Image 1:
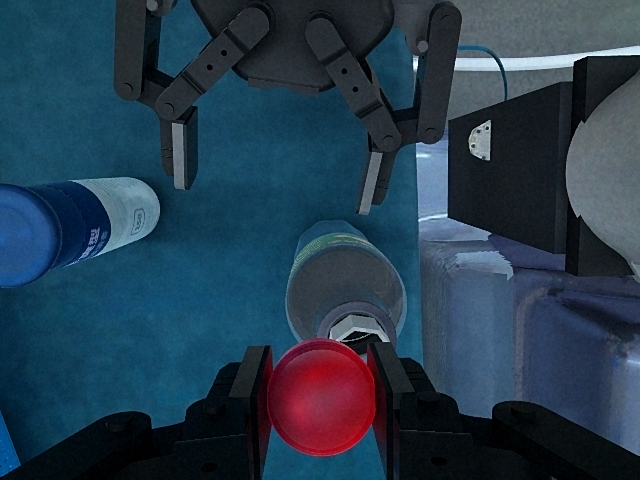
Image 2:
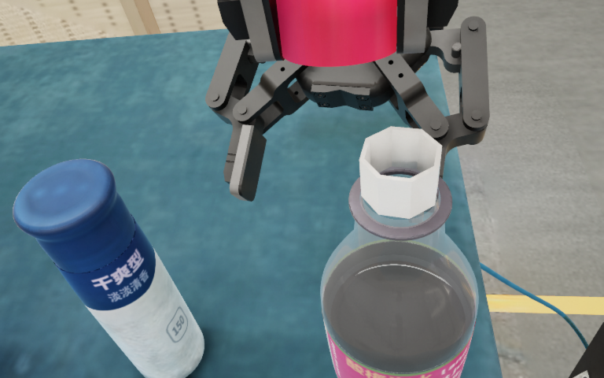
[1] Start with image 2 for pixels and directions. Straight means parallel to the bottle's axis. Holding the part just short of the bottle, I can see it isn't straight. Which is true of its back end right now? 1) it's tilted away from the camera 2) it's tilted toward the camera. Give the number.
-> 1
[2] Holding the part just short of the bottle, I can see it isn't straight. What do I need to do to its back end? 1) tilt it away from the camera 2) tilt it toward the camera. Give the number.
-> 2
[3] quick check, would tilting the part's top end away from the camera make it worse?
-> yes
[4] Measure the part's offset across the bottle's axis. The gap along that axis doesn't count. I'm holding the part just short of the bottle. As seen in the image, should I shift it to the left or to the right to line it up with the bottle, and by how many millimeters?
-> To the right, 15.7 mm
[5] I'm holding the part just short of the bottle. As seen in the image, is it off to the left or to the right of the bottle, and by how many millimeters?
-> To the left, 15.7 mm
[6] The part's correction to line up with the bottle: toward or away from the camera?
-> Toward
